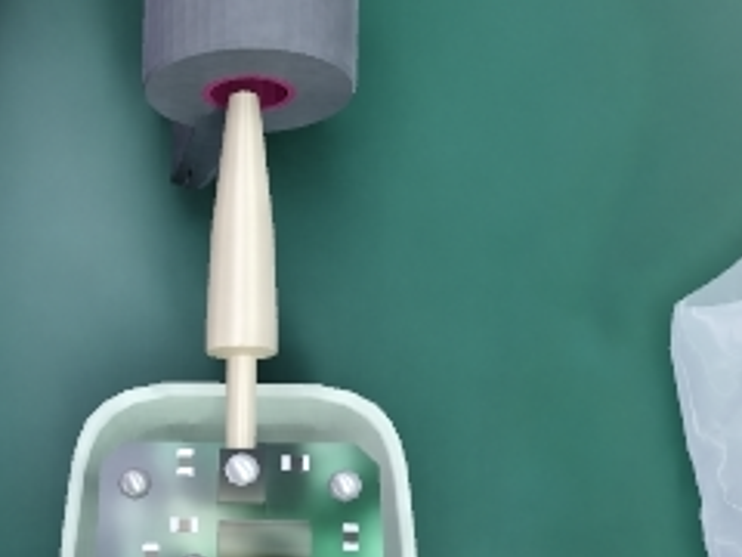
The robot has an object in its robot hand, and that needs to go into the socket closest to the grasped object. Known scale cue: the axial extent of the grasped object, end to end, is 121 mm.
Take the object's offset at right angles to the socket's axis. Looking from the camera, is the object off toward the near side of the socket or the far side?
Near side
